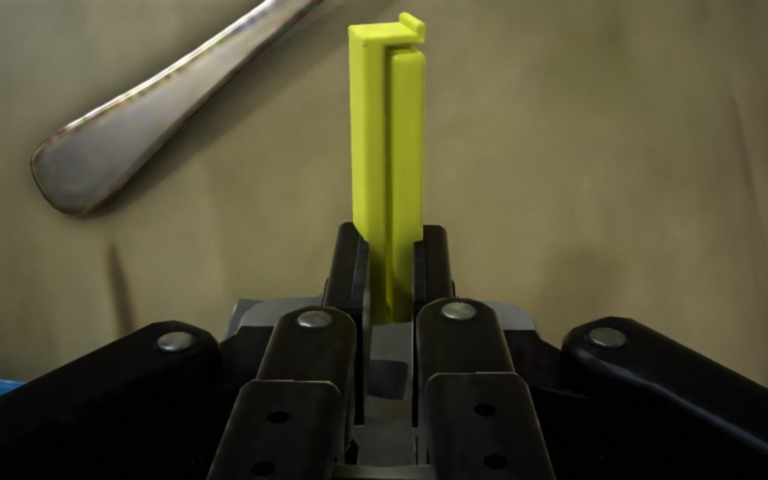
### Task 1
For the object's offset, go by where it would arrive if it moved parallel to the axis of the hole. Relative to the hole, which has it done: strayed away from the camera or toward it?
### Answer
away

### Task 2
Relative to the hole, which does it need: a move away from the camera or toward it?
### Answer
toward

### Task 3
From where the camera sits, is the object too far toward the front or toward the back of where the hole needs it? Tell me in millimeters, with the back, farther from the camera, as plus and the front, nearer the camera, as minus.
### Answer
+0.8 mm

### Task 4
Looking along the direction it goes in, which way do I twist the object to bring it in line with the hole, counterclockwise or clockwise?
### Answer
Twist it 17° clockwise.

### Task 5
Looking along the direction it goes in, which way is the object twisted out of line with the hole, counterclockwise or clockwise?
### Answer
It's twisted 17° counterclockwise out of line.

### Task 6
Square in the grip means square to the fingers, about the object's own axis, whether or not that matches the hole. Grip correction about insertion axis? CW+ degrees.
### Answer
+17°

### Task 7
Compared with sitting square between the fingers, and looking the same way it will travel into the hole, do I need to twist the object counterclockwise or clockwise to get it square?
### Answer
clockwise

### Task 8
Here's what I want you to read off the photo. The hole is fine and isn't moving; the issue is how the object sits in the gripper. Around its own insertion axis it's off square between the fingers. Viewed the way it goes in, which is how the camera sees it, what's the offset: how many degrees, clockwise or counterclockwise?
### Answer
17 degrees counterclockwise

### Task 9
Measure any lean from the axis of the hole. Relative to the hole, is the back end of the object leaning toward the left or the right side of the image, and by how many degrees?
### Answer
Toward the left side, 7 degrees

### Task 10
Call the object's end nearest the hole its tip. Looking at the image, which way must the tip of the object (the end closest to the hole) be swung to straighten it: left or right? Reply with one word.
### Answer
left
